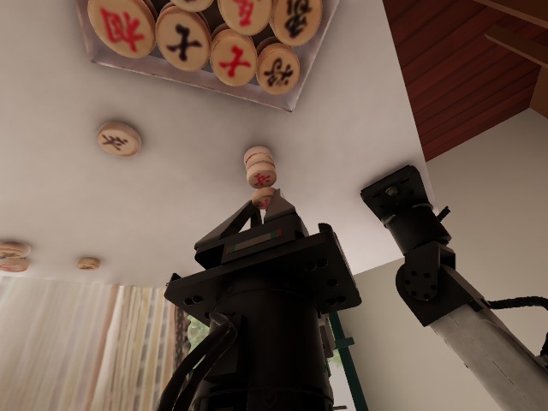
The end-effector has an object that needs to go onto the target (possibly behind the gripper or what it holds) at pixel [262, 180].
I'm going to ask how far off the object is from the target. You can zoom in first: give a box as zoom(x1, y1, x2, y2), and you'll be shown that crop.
zoom(220, 140, 320, 240)
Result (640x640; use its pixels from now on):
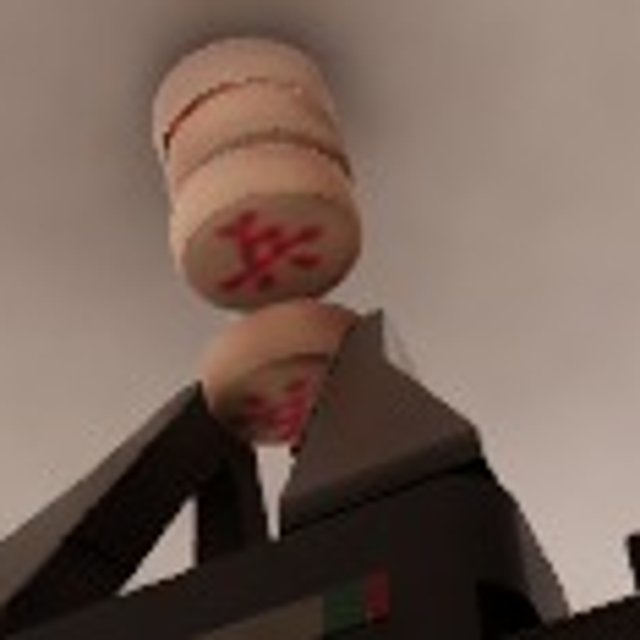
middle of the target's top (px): (272, 258)
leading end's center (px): (287, 347)
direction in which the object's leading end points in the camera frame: [-0.19, -0.85, 0.49]
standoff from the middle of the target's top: 2.3 mm
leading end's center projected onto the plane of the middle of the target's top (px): (285, 335)

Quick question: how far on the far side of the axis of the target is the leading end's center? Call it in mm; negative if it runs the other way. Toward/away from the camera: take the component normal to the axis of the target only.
17.1

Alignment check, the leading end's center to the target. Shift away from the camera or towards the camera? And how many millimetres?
17.1 mm towards

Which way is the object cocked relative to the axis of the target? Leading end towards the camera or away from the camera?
towards

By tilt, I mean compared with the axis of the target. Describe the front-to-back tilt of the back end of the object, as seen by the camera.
Leaning away from the camera
